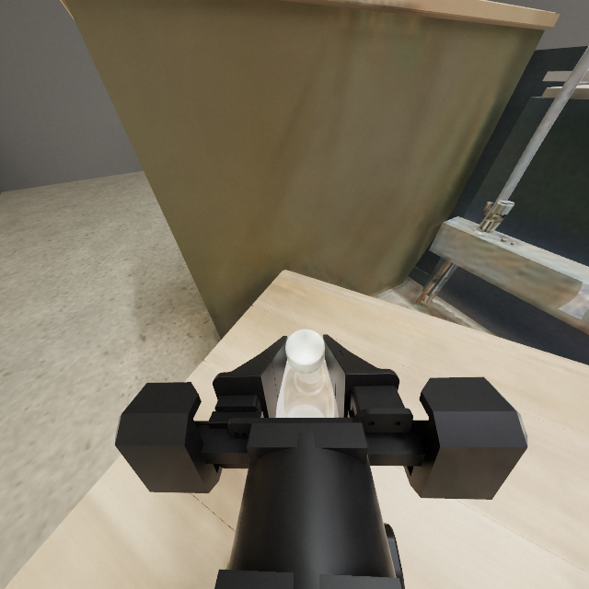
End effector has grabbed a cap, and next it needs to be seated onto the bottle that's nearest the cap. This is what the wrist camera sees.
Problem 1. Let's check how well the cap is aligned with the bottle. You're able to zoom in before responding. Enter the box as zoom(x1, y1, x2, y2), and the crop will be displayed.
zoom(240, 310, 340, 410)
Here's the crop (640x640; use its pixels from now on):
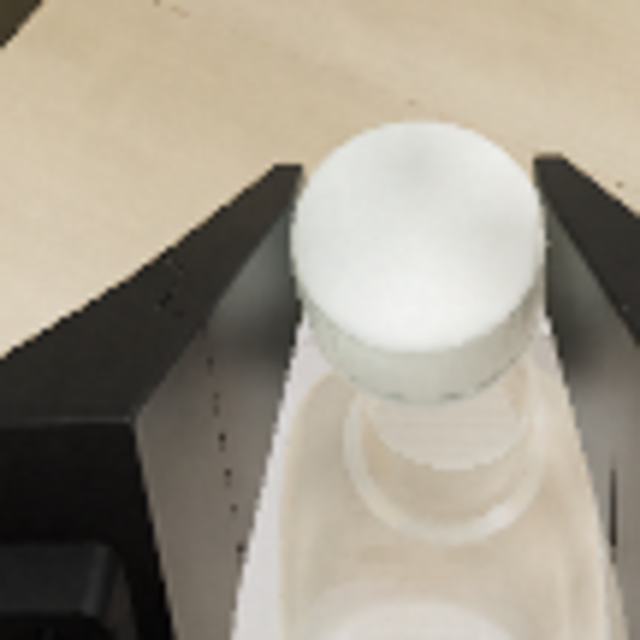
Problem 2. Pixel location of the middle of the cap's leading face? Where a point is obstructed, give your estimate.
[423, 291]
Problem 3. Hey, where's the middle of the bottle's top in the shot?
[448, 380]
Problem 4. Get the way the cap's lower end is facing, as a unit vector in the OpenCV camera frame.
[0.08, 0.64, 0.76]
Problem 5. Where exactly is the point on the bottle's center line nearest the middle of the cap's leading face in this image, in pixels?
[452, 336]
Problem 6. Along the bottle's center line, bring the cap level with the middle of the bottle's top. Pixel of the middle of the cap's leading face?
[421, 336]
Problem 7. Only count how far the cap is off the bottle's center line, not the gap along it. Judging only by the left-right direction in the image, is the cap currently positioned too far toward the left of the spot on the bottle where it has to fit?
Yes
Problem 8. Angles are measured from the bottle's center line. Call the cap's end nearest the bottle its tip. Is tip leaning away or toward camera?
away
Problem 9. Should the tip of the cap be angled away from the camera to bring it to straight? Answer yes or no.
no
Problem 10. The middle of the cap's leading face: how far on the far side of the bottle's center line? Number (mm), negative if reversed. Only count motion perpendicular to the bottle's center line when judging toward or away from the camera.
6
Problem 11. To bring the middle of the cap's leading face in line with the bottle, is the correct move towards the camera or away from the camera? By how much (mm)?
6 mm towards
